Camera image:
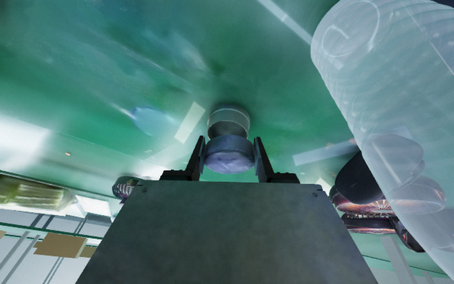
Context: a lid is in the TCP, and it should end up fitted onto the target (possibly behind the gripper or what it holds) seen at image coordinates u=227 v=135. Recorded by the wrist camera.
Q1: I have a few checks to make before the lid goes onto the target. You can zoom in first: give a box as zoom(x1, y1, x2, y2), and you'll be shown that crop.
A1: zoom(190, 80, 290, 180)
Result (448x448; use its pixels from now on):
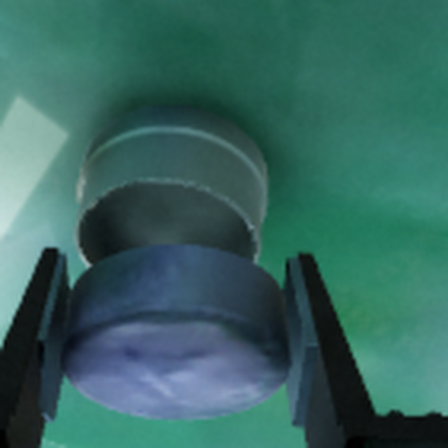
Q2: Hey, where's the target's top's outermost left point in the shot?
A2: [72, 236]
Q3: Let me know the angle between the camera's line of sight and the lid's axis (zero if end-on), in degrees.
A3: 57°
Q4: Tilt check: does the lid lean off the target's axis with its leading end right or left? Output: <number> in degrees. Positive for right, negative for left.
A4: -4
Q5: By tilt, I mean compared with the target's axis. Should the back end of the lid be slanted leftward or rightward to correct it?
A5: It should be slanted leftward.
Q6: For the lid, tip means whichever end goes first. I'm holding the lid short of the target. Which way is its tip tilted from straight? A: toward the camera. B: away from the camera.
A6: A
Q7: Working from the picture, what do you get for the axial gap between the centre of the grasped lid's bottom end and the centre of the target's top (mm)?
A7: 25.4 mm
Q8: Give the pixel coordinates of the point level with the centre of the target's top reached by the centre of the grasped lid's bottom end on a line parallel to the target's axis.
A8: [182, 245]
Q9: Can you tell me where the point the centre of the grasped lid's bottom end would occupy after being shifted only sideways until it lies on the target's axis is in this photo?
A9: [159, 311]
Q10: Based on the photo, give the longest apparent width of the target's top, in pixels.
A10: 188 px
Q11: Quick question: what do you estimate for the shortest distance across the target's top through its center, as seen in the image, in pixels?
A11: 124 px
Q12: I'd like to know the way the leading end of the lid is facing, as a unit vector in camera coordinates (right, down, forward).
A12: [0.03, -0.81, 0.58]
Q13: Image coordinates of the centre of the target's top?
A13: [166, 245]
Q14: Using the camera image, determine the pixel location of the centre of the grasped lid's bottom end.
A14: [176, 311]
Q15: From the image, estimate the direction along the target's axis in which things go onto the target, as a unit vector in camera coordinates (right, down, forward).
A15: [0.09, -0.77, 0.63]
